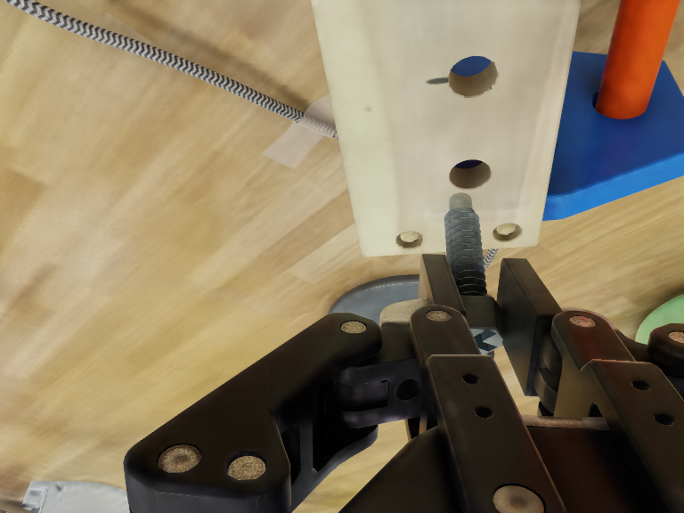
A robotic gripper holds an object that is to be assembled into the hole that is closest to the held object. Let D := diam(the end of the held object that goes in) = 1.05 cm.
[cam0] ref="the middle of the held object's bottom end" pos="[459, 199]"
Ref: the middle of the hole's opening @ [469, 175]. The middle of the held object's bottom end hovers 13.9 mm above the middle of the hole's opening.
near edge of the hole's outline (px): [468, 160]
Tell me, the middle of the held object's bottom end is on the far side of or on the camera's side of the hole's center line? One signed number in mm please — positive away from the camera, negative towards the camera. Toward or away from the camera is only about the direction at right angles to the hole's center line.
-4
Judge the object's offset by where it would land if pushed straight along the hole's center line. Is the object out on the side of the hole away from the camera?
No
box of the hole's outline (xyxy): [449, 160, 490, 189]
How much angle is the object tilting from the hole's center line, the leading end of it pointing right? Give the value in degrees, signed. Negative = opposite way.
2
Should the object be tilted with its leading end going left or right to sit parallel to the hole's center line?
left
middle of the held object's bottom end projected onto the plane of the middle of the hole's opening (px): [456, 169]
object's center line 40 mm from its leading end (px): [469, 306]
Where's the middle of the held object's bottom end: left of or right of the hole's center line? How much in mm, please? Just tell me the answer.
left, 4 mm
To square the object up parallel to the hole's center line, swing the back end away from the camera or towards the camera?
towards
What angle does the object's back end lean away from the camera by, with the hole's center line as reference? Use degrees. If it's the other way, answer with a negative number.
3
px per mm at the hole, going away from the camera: 2.0
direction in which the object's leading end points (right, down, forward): [0.04, -0.83, 0.56]
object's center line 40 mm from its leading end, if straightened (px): [472, 302]
